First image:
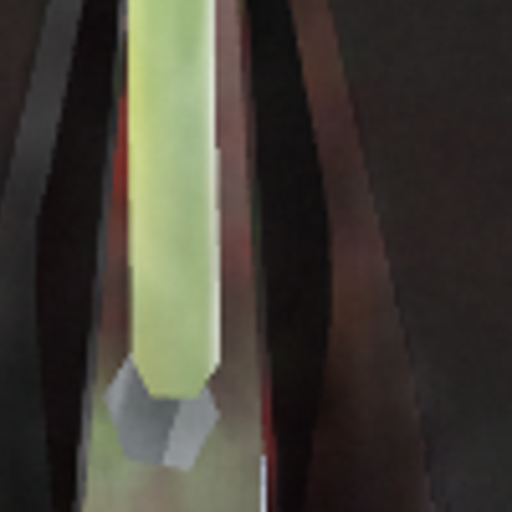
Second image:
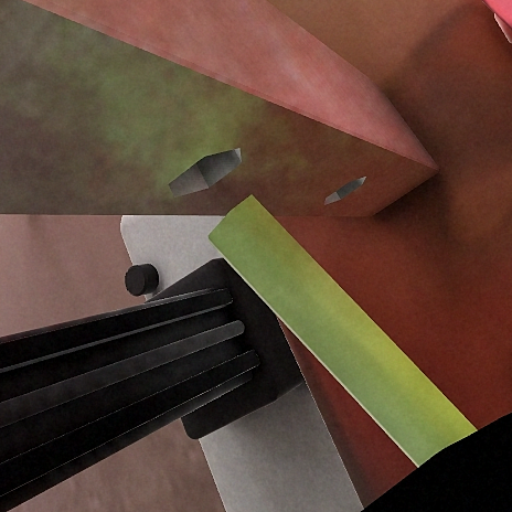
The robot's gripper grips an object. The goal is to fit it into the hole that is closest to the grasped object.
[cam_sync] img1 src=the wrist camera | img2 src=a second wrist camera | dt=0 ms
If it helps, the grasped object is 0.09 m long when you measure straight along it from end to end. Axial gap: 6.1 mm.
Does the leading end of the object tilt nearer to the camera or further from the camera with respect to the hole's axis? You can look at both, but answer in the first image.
Nearer
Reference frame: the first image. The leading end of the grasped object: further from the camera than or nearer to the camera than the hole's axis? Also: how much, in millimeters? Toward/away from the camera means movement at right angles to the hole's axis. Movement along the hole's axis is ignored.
Further, 0.3 mm
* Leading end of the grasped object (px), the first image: (175, 360)
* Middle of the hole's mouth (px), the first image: (161, 405)
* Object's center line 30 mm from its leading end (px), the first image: (180, 65)
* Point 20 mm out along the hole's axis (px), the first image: (202, 262)
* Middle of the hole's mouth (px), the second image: (206, 173)
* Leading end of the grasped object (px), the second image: (229, 217)
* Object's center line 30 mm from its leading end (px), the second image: (424, 434)
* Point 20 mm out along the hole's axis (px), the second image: (288, 329)
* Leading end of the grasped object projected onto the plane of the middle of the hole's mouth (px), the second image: (206, 174)
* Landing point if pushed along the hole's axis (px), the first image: (163, 403)
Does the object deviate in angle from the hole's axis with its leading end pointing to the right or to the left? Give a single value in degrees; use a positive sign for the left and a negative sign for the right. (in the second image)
+14.2
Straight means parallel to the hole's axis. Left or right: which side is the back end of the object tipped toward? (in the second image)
Right
